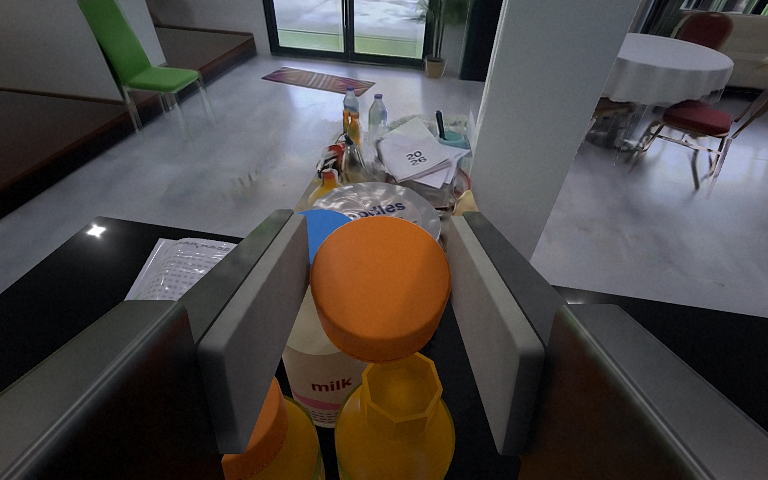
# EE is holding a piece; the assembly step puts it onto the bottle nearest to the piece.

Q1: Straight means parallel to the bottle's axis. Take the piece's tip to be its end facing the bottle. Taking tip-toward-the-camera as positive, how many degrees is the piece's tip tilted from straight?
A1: -16 degrees
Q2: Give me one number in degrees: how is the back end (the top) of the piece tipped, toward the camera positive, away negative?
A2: +16°
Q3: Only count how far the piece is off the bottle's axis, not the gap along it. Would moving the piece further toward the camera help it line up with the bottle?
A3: Yes
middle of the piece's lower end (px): (379, 301)
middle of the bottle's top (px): (401, 381)
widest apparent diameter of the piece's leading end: 123 px
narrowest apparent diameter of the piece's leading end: 114 px
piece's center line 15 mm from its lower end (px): (380, 275)
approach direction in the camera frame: [-0.04, 0.75, 0.67]
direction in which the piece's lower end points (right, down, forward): [-0.03, 0.53, 0.84]
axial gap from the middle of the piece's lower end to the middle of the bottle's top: 39.0 mm
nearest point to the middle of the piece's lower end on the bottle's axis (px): (412, 308)
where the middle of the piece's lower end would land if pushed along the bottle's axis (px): (376, 375)
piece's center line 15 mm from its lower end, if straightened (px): (381, 261)
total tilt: 16°
